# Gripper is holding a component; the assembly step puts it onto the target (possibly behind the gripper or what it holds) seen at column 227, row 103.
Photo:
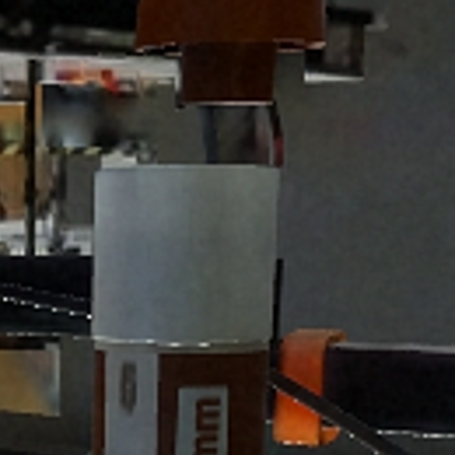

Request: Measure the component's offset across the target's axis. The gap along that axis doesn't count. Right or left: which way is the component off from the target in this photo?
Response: It's off to the left.

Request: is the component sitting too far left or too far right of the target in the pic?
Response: too far left

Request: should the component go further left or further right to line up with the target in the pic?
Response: further right

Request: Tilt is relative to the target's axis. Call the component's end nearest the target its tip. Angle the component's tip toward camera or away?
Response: toward

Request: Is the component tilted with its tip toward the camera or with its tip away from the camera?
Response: It's tilted 3° with its tip away from the camera.

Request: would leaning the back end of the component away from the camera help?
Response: yes
